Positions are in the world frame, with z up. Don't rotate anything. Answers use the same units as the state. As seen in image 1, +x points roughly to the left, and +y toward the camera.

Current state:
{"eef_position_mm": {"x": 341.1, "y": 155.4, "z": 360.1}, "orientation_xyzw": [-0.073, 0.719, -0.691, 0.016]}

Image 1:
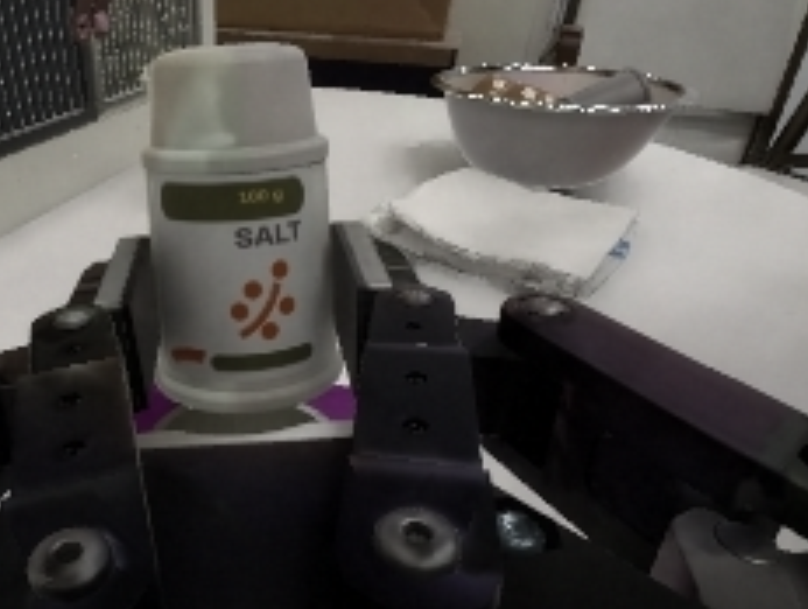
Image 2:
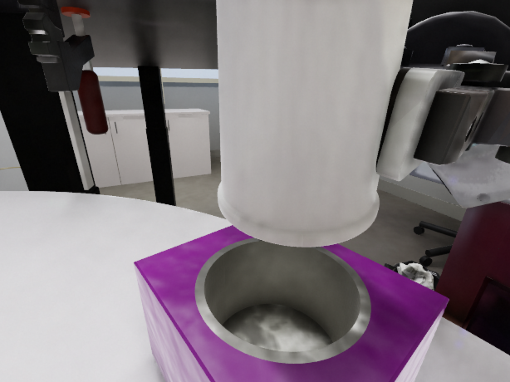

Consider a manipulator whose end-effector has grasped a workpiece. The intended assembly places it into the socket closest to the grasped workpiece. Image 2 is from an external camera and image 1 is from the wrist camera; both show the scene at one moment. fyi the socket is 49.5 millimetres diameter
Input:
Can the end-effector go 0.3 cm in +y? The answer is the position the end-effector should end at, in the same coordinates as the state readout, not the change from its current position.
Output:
{"x": 341.1, "y": 158.4, "z": 360.1}
